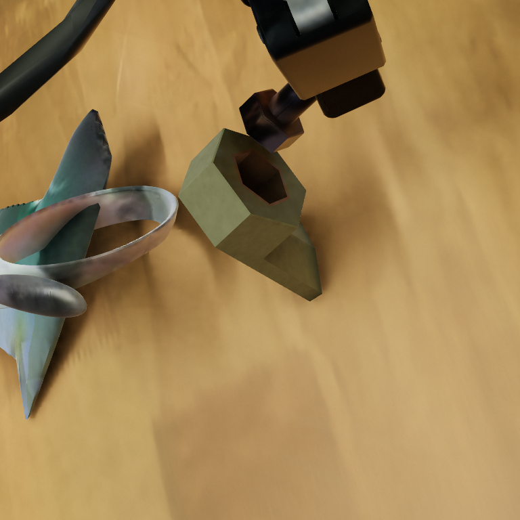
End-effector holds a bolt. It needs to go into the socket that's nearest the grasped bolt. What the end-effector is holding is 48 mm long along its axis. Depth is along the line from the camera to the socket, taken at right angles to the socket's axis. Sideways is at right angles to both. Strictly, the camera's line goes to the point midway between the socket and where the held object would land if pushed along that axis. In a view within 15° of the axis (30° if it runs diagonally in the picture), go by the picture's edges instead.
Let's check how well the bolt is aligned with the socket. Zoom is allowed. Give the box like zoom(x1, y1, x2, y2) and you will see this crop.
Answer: zoom(150, 60, 330, 240)
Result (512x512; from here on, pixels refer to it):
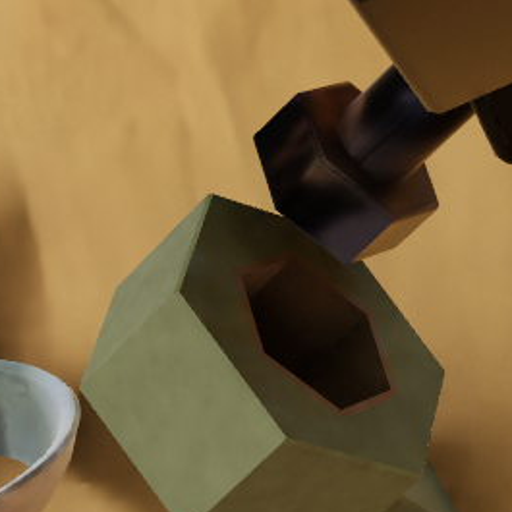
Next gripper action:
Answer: Move the bolt 12 mm toward the bottom of the picture and 11 mm toward the viewer. Then guide it straight in.
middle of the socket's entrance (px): (316, 332)
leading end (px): (317, 199)
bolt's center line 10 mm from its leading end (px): (369, 149)
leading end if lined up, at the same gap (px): (350, 300)
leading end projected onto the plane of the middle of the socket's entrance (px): (284, 231)
